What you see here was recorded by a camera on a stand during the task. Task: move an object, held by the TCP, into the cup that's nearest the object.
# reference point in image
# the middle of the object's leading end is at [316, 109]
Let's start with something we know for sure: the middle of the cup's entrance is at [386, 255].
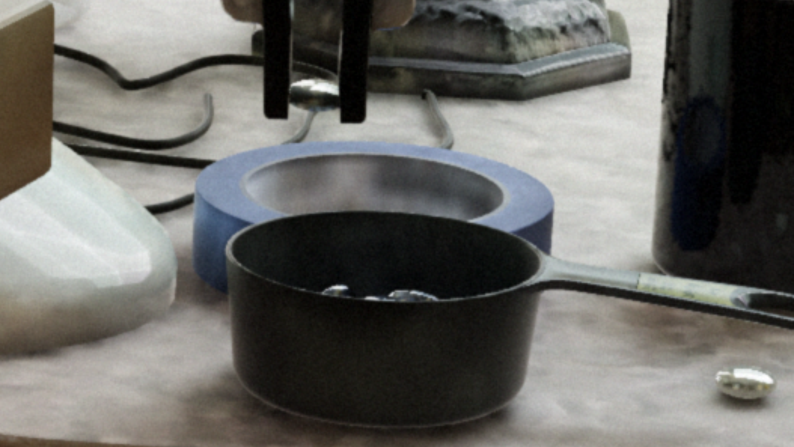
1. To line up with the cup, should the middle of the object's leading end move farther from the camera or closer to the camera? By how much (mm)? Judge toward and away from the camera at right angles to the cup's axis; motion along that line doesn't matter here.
closer, 9 mm

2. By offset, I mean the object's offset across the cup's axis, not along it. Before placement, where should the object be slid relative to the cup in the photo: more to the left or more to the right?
It should be slid more to the right.

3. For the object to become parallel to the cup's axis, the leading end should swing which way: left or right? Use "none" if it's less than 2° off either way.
none

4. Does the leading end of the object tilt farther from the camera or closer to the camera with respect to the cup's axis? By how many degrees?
0°
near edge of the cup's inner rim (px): [385, 301]
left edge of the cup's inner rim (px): [231, 246]
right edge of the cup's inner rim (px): [540, 263]
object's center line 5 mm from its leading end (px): [317, 91]
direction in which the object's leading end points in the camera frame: [-0.07, 0.95, 0.32]
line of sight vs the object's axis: 75°
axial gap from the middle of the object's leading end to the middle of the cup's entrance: 37 mm
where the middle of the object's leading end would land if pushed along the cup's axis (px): [309, 241]
